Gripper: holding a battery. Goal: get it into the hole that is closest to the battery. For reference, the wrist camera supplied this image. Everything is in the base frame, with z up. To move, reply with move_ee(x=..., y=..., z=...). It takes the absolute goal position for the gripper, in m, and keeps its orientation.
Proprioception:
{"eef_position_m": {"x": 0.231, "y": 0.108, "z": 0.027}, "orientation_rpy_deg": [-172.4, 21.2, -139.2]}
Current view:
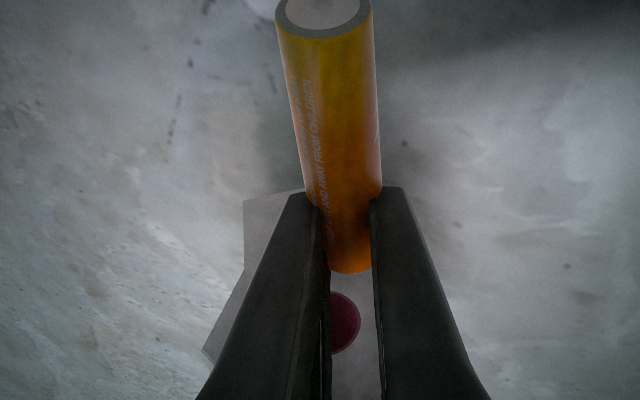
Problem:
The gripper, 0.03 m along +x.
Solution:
move_ee(x=0.261, y=0.108, z=0.027)
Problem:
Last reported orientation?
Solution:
[-172.4, 21.2, -139.2]
